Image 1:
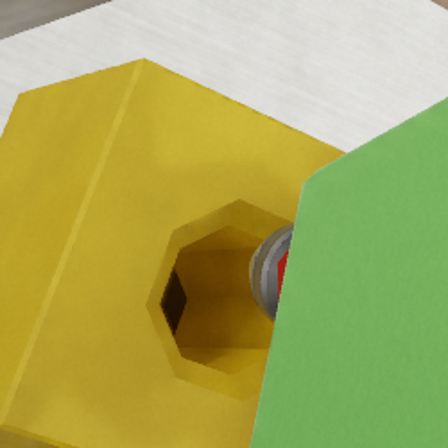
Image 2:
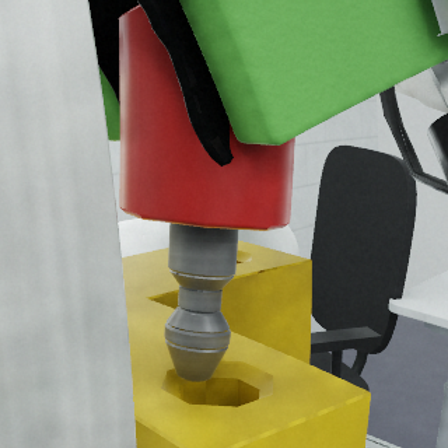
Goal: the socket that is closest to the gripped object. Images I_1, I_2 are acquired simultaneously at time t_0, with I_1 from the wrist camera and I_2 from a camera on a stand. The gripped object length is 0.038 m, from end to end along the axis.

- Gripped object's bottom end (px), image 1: (274, 267)
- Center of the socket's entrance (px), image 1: (241, 299)
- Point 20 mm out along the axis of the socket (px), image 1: (409, 295)
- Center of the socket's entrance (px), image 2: (218, 381)
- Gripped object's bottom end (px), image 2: (193, 377)
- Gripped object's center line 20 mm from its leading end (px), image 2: (205, 190)
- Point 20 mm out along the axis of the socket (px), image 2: (210, 198)
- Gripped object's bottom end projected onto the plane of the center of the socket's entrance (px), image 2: (193, 384)
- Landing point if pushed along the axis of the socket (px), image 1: (268, 268)
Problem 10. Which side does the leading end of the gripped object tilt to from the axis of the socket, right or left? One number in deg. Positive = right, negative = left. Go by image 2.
-6
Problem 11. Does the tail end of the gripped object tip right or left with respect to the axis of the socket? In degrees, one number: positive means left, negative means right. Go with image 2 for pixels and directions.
-6
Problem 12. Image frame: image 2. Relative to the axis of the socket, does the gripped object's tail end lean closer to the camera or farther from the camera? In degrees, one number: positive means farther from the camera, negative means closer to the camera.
+6
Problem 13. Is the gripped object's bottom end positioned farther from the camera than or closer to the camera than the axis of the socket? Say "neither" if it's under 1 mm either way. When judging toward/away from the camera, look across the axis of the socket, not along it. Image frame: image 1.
Farther
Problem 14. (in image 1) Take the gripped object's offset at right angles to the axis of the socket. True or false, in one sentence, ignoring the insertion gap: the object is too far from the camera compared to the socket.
True, it is too far from the camera.
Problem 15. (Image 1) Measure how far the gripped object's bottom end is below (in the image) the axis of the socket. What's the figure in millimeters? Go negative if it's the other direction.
-2
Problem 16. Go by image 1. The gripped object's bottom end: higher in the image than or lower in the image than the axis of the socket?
Higher
